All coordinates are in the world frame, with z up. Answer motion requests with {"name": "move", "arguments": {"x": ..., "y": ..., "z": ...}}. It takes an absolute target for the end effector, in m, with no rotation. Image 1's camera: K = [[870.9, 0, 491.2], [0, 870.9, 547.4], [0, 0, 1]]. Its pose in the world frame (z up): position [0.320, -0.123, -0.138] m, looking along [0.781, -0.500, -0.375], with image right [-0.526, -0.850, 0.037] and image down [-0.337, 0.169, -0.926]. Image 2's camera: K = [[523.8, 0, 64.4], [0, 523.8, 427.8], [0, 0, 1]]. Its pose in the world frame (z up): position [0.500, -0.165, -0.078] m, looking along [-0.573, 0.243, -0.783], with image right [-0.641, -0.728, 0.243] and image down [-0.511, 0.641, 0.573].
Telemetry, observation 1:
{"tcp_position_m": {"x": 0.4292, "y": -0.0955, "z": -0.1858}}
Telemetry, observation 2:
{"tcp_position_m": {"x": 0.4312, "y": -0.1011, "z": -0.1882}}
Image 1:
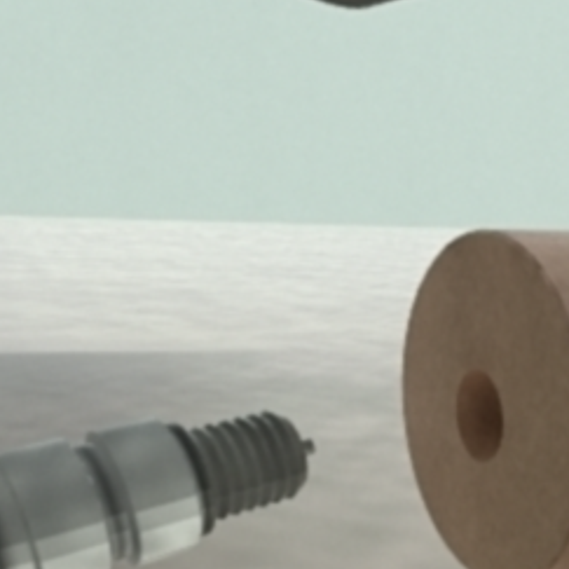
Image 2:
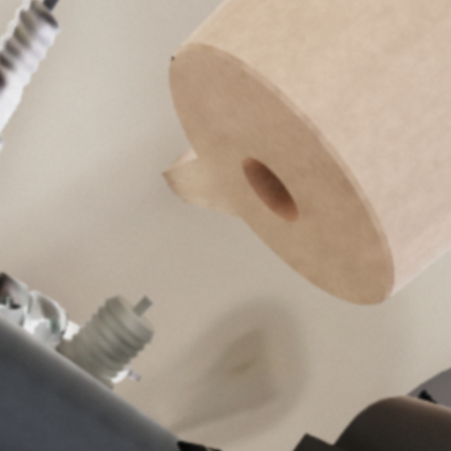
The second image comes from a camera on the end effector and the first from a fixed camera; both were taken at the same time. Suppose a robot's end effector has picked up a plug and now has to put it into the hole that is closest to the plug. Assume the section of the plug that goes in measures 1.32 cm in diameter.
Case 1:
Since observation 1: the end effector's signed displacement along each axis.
{"x": 0.0020, "y": -0.0056, "z": -0.0024}

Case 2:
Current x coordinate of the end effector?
0.4312
